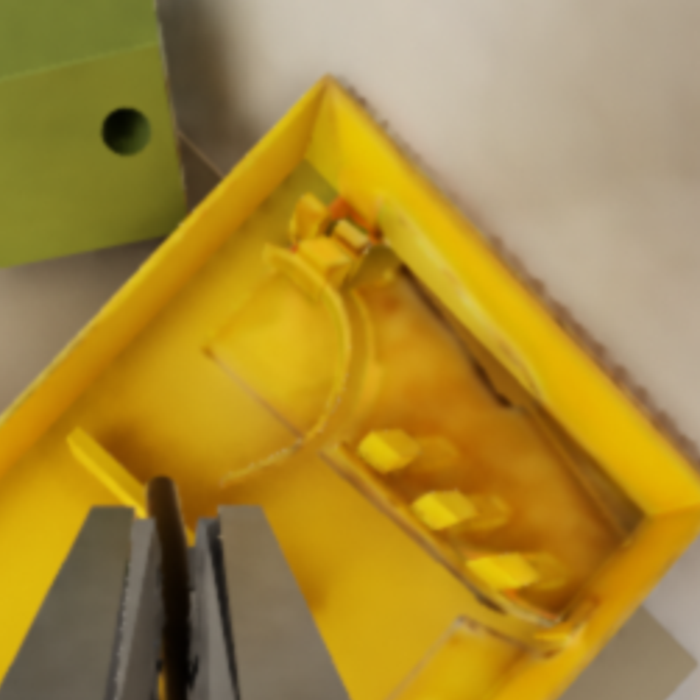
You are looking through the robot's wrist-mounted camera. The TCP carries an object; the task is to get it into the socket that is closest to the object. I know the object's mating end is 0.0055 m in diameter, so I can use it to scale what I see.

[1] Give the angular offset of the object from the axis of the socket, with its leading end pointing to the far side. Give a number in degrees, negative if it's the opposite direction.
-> 26

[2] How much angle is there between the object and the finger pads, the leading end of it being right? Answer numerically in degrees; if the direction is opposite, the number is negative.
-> -6

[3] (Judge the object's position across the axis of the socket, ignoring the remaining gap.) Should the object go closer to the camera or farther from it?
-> Farther

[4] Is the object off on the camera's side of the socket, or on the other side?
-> the camera's side

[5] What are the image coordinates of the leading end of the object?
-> x=160, y=487

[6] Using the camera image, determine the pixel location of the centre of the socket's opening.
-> x=126, y=132

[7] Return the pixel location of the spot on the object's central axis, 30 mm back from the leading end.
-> x=183, y=656

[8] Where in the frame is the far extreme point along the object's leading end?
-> x=161, y=500

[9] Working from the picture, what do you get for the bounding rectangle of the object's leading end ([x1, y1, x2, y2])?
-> [143, 473, 176, 500]

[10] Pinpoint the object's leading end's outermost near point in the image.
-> x=158, y=473

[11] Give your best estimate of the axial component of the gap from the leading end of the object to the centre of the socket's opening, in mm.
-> 66.8 mm

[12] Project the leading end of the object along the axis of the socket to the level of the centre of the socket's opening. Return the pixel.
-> x=123, y=115
